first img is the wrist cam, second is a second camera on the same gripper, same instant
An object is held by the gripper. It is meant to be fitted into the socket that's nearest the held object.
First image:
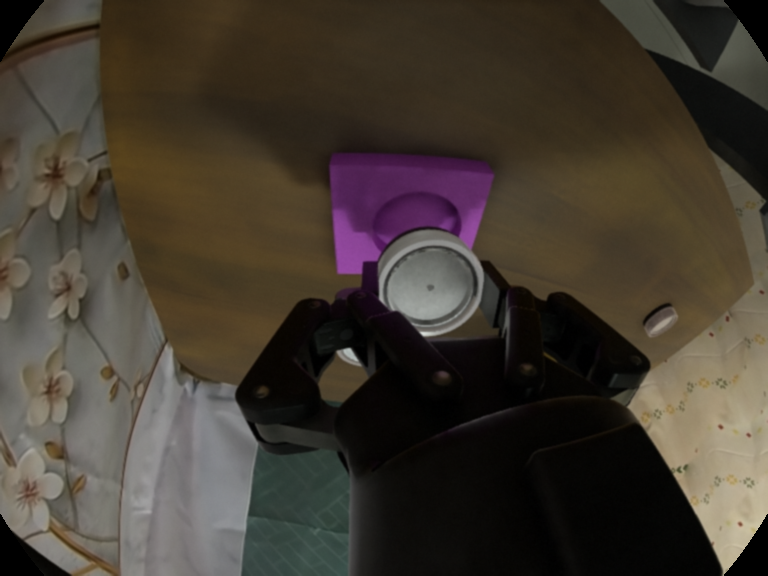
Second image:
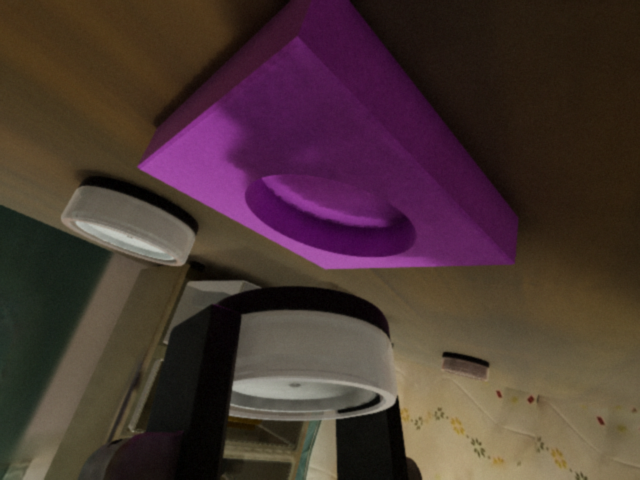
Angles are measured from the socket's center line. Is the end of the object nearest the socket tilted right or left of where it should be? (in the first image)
left

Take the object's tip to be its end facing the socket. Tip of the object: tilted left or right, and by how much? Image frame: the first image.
Left by 5°

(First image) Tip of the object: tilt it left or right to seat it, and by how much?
Right by 5°

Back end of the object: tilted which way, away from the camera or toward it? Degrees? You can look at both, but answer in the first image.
Toward the camera, 21°

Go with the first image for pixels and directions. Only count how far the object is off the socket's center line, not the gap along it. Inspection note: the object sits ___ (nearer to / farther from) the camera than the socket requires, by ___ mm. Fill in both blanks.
Farther from, 2.6 mm

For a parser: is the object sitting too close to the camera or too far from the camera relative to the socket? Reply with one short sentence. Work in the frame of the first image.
It is too far from the camera.
